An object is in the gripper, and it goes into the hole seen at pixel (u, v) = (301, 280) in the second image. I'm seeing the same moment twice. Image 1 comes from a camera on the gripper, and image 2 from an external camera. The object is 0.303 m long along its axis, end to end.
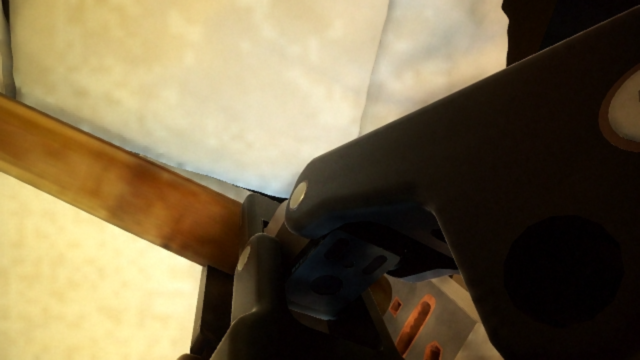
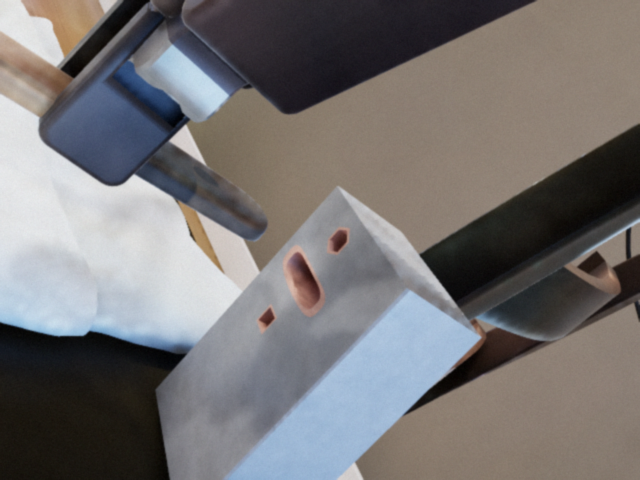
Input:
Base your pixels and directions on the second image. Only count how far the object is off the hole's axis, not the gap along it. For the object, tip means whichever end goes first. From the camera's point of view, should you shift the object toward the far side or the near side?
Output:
The near side
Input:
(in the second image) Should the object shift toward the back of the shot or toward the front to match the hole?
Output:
Toward the front
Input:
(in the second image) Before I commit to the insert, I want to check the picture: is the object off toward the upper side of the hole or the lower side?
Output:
It's off toward the upper side in the picture.
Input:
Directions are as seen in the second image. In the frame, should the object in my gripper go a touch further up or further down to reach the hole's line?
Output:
down
